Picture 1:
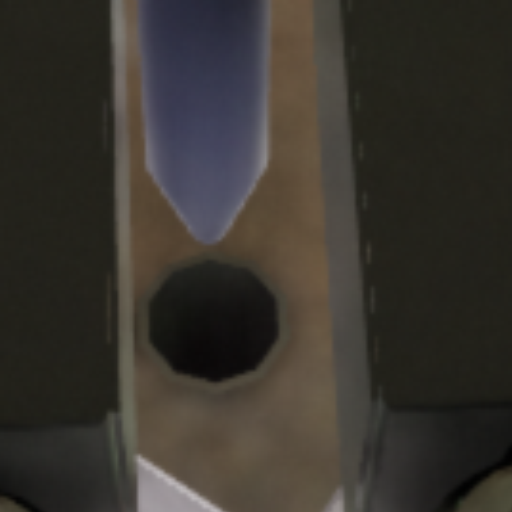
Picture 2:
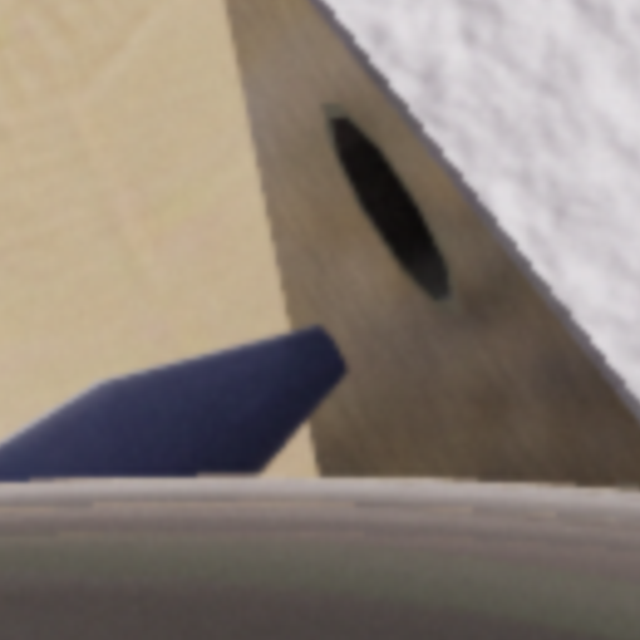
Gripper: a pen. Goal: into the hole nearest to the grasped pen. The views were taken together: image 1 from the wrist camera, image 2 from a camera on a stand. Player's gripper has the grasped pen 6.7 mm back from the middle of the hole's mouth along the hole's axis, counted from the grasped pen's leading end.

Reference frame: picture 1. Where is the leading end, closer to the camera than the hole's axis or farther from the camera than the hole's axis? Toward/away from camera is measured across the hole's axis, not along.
farther
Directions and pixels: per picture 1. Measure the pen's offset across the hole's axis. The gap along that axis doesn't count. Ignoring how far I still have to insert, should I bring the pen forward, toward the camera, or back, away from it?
I should bring it forward.
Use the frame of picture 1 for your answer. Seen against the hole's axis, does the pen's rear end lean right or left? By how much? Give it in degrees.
0°
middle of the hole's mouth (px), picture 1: [213, 319]
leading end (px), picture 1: [208, 228]
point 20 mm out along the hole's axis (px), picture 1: [211, 198]
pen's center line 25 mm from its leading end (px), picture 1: [204, 62]
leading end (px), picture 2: [331, 348]
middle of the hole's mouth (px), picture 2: [391, 209]
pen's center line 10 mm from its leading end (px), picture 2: [185, 439]
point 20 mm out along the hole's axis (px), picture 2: [97, 387]
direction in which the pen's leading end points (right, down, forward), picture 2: [0.84, -0.52, 0.15]
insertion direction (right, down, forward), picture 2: [0.84, -0.51, 0.15]
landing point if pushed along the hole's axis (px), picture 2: [430, 288]
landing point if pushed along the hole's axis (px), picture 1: [209, 267]
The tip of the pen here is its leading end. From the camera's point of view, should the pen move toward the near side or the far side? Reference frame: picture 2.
Toward the near side.
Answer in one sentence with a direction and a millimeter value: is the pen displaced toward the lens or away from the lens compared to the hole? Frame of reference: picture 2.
It is displaced 2.2 mm away from the lens.
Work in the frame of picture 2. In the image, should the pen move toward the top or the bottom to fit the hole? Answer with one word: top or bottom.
top
